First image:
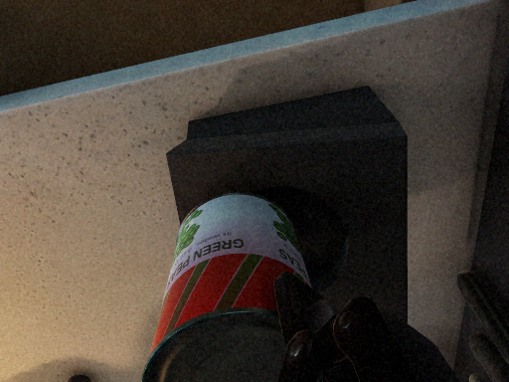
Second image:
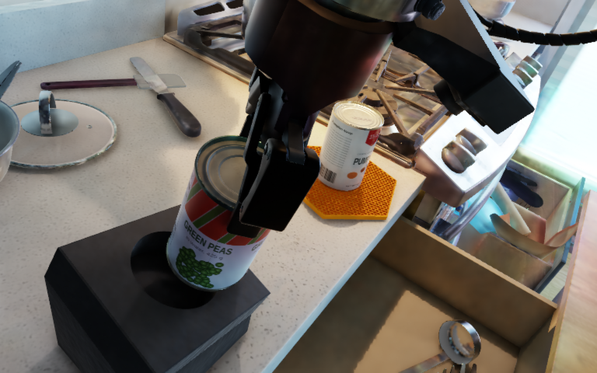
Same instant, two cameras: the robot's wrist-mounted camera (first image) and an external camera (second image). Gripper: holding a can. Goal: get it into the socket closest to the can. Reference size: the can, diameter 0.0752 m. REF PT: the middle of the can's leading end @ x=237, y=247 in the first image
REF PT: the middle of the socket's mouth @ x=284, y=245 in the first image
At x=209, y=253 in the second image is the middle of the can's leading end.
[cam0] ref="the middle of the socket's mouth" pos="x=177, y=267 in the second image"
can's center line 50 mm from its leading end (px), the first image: x=239, y=295
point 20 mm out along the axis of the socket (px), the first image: x=279, y=261
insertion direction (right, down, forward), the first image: [0.20, -0.35, 0.91]
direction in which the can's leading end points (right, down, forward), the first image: [-0.05, -0.37, 0.93]
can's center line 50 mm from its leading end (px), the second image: x=224, y=221
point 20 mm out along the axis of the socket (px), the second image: x=187, y=254
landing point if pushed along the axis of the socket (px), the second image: x=202, y=262
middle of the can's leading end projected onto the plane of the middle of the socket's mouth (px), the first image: x=242, y=237
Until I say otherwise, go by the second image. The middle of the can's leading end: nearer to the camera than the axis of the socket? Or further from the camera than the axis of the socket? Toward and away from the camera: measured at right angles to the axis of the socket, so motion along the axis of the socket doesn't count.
further
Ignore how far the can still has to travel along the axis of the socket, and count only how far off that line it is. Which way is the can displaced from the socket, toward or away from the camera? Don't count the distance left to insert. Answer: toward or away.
away
